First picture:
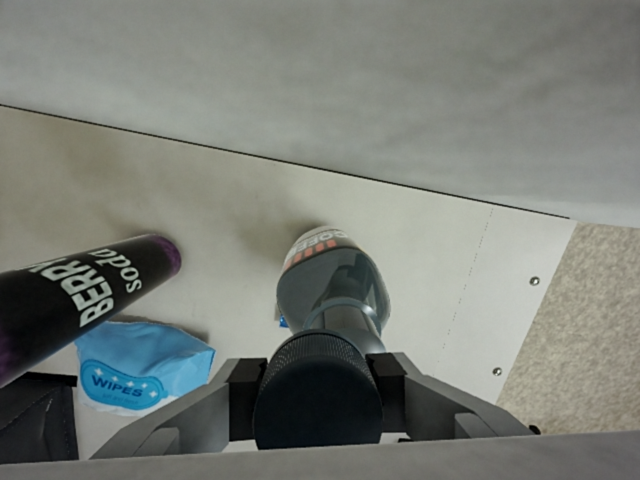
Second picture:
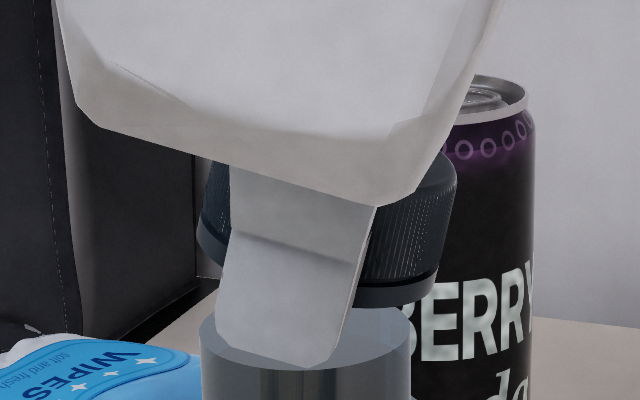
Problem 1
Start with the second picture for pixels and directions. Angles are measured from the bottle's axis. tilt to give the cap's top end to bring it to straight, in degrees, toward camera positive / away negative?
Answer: -3°
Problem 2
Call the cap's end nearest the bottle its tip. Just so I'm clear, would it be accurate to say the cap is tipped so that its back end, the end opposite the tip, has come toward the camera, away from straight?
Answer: Yes
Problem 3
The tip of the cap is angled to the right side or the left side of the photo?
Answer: It is angled to the left side.
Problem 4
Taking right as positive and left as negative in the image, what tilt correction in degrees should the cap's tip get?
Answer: 13°
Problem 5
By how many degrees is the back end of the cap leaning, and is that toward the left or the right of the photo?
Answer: 13°, toward the right.
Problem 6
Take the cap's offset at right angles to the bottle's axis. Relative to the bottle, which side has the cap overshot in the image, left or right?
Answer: Right
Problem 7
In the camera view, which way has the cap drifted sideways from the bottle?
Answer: To the right
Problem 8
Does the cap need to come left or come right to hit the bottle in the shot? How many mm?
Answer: Left, 2 mm
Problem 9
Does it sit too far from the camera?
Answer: Yes.
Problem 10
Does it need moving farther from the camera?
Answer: No.
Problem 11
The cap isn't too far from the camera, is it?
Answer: Yes, it is.
